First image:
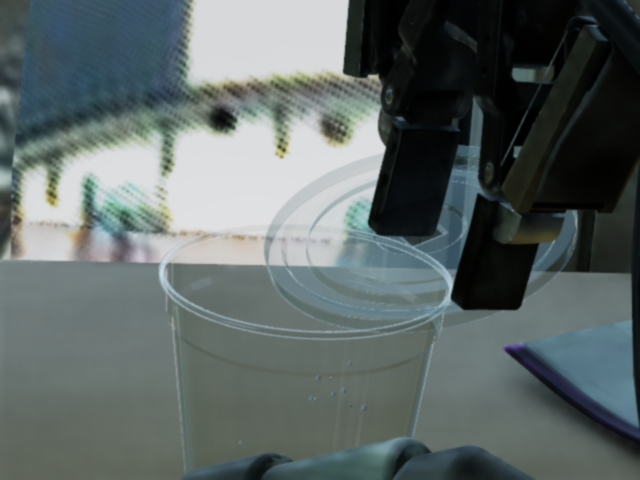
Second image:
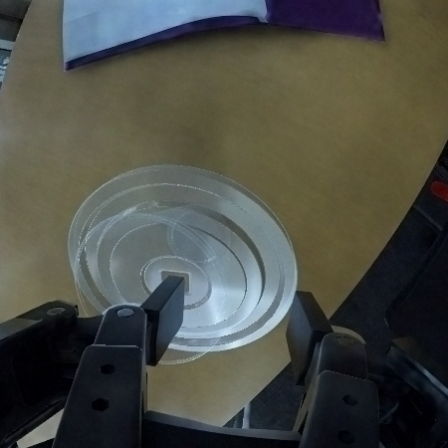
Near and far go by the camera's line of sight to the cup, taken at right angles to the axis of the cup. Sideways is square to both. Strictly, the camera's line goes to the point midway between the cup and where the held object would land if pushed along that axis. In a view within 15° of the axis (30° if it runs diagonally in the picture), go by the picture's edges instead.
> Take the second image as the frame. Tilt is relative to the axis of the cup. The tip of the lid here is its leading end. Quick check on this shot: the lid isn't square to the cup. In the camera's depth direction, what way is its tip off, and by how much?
Toward the camera, 10.1°
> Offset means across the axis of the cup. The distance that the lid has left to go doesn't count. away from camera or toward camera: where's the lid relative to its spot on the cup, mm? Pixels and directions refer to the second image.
toward camera, 36 mm
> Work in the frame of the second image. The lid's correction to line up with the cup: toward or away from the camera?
Away
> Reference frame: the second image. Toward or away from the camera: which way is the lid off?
Toward the camera
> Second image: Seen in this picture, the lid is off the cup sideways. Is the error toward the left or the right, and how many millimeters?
Toward the right, 6 mm
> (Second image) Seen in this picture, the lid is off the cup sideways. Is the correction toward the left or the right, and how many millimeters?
Toward the left, 6 mm
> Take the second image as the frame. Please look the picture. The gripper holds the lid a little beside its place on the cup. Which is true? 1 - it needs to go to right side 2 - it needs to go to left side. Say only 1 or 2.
2
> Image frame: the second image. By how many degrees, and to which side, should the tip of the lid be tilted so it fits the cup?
13.7° to the right
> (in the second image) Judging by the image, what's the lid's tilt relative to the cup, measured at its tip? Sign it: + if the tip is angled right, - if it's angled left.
-13.7°
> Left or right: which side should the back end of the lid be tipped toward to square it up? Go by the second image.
Left
